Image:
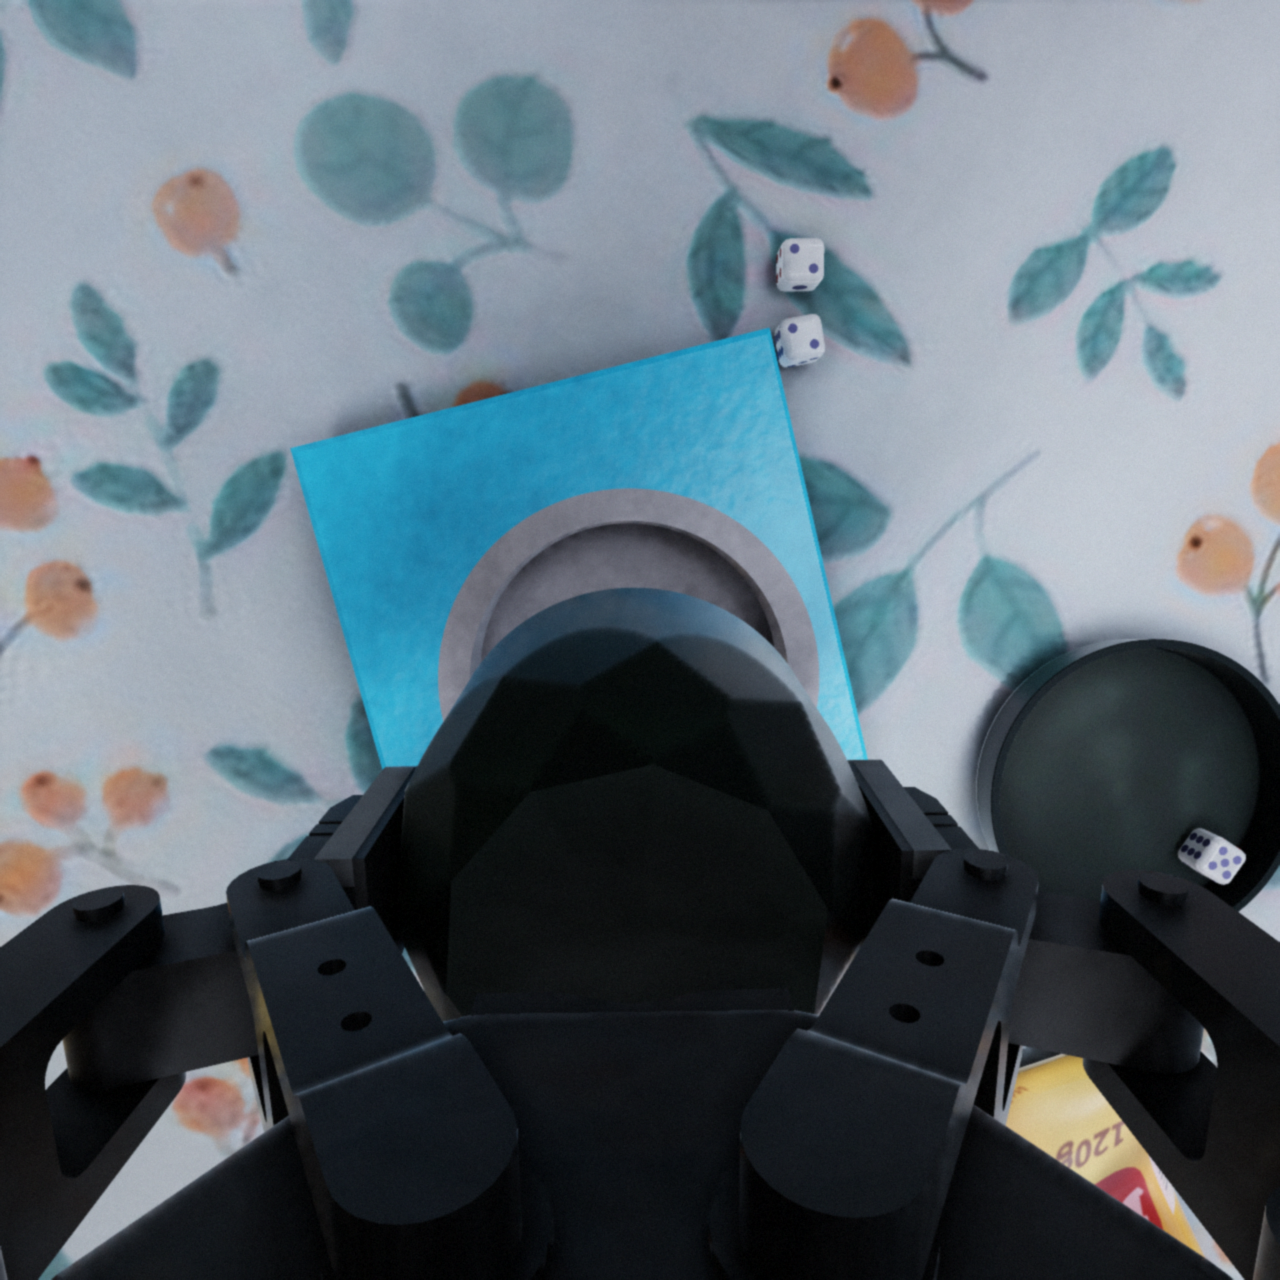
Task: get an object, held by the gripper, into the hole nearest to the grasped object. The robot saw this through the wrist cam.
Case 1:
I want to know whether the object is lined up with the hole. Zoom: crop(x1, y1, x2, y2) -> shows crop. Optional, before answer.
crop(280, 290, 1020, 1030)
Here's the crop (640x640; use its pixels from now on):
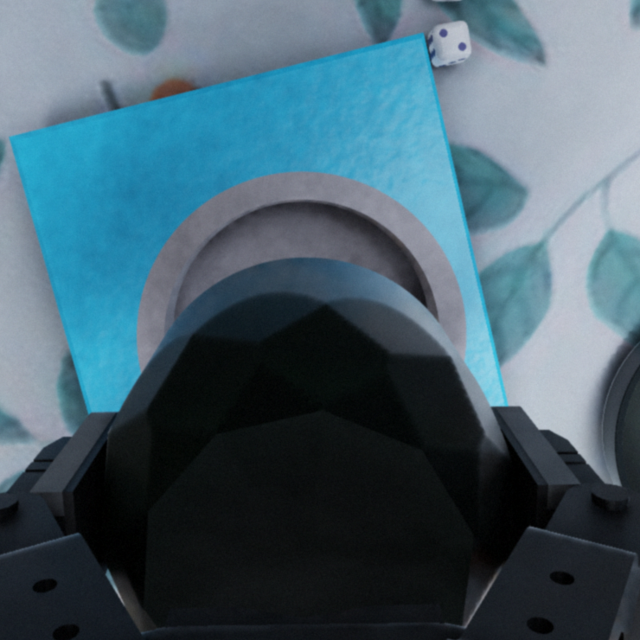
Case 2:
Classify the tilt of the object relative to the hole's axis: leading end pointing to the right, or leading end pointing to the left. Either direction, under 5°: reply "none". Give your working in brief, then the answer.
Leading end at (306, 418)
50 mm back along its center line: (307, 518)
If it were straight, that would be at (311, 493)
The difference has a component of 4.4 px to the left
At about 5.93 px/mm, that's 4.4 / 5.93 = 0.7 mm
Its rear end leans asin(0.7 / 50) = 1° that way, so its leading end points to the right
So: none
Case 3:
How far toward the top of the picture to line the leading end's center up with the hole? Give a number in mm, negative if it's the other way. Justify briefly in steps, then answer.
Leading end at (306, 418), hole at (302, 338)
Gap along the axis ≈ 35.4 mm
Pushed straight in, it lands at (304, 387)
Its miss has a component of 48.8 px toward the bottom of the picture
Scale that way ≈ 3.51 px/mm
Offset = 48.8 / 3.51 = 13.9 mm
So: 13.9
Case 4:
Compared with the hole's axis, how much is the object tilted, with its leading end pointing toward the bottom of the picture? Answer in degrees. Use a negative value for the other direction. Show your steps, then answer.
Leading end at (306, 418)
50 mm back along its center line: (307, 518)
If it were straight, that would be at (311, 493)
The difference has a component of 24.6 px toward the bottom of the picture
At about 5.74 px/mm, that's 24.6 / 5.74 = 4.3 mm
Its rear end leans asin(4.3 / 50) = 5° that way, so its leading end points toward the top of the picture
So: -5
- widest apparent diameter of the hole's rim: 276 px
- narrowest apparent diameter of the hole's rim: 271 px
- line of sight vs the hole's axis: 8°
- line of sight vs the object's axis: 19°
